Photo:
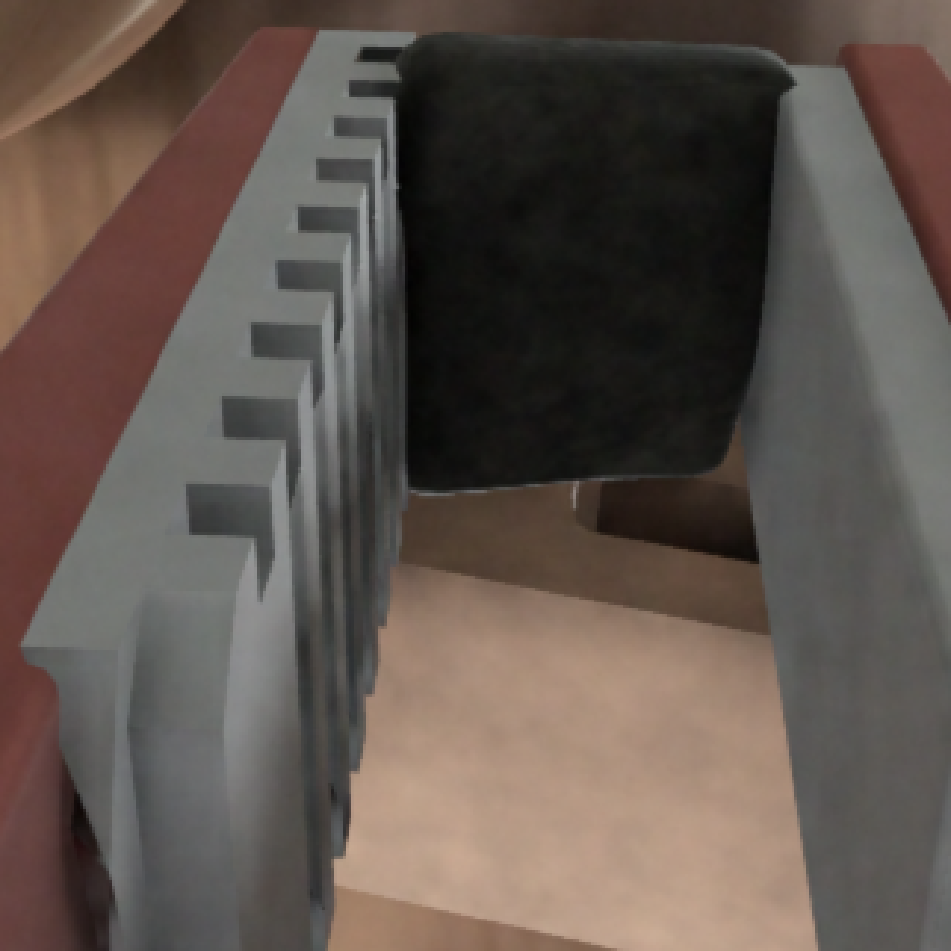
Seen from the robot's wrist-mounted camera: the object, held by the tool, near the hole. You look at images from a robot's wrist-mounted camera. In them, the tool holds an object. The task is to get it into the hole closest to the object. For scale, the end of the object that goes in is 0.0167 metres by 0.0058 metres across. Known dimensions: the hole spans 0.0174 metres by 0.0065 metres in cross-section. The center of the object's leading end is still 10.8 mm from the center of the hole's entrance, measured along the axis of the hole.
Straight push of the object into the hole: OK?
Not yet. Twist the object 20° clockwise, as seen from its back end. Move the object 8.7 mm right and 12.2 mm to the far side. Then push it straight in.

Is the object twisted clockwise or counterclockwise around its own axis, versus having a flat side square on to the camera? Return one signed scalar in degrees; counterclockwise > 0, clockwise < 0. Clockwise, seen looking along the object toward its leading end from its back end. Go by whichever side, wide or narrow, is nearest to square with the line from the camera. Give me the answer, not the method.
14

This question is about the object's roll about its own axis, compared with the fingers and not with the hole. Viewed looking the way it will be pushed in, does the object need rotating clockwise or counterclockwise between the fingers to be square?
clockwise

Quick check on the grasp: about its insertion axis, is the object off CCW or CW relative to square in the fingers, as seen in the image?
CCW

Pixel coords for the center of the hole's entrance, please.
(725, 520)

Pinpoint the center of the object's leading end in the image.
(558, 471)

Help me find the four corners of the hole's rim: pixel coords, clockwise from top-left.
(582, 457), (882, 514), (881, 588), (562, 526)

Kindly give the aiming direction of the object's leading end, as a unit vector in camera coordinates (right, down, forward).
[-0.09, 0.85, 0.53]

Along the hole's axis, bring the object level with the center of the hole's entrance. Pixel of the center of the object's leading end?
(538, 643)

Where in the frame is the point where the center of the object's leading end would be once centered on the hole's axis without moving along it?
(755, 359)

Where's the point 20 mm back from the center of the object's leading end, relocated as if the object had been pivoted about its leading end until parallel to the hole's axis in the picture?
(603, 78)
